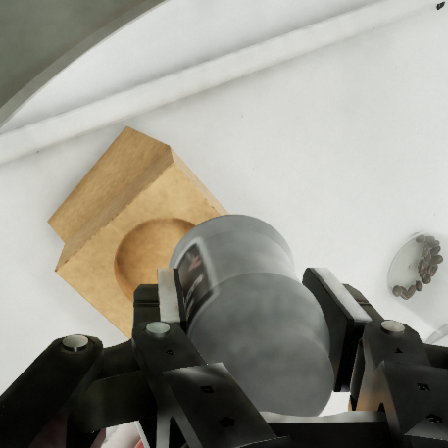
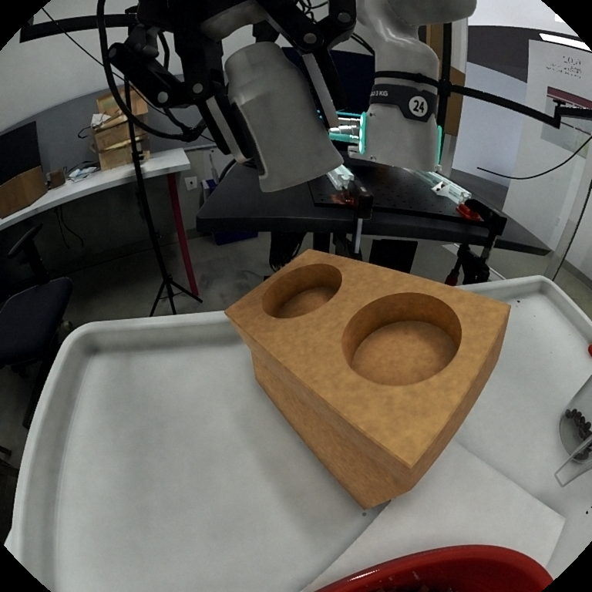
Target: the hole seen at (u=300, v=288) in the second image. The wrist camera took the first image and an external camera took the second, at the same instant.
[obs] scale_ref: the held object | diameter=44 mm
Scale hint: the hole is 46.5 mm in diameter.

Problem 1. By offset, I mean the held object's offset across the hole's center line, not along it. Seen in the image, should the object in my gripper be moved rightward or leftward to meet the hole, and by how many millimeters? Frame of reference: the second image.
Leftward, 23 mm

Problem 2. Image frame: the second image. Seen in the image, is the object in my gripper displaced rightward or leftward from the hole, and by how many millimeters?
Rightward, 23 mm

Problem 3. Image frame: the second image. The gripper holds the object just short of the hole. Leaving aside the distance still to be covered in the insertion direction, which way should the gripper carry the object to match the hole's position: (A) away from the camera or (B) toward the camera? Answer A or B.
B
